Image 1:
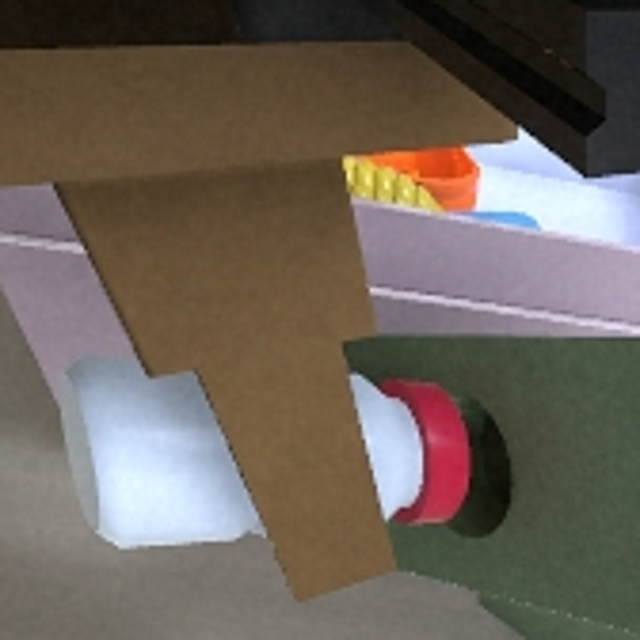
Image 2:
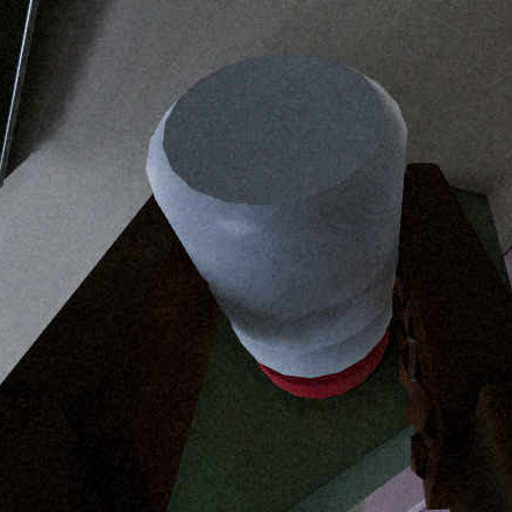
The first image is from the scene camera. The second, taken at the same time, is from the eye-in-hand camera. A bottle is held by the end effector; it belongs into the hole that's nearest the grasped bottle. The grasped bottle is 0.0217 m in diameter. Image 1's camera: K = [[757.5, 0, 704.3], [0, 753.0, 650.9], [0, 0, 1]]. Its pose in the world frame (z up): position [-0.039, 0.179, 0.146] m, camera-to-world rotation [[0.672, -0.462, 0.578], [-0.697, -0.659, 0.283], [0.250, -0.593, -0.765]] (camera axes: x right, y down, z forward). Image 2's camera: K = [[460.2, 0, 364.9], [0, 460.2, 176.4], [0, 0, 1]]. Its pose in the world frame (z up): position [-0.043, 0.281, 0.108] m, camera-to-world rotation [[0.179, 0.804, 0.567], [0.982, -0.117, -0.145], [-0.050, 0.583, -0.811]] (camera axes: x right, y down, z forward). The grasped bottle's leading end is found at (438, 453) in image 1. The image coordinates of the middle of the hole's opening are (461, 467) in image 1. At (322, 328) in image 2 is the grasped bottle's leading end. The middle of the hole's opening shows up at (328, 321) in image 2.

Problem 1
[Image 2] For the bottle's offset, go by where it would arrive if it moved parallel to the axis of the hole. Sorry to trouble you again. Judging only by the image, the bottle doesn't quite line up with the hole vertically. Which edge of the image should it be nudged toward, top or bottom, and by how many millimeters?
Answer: Top, 2.8 mm
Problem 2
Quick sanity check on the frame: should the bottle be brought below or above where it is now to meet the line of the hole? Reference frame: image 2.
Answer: Above
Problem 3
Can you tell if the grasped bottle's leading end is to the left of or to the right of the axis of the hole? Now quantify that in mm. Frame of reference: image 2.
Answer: 0.5 mm right
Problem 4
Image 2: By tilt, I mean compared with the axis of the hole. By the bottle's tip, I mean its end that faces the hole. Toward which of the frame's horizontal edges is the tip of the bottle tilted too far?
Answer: Toward the bottom edge
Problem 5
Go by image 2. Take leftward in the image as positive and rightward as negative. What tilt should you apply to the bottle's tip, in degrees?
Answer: -12°
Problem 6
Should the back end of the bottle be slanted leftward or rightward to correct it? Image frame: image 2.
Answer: It should be slanted leftward.
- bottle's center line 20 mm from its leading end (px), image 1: (301, 453)
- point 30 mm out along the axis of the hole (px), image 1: (277, 492)
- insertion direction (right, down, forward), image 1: [0.55, -0.30, 0.78]
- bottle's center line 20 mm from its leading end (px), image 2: (307, 263)
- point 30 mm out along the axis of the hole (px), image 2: (257, 228)
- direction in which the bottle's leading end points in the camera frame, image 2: [0.02, 0.64, 0.76]
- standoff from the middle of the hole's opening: 4.8 mm
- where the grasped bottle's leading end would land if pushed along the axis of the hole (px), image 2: (330, 338)
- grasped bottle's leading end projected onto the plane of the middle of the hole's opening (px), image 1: (463, 450)
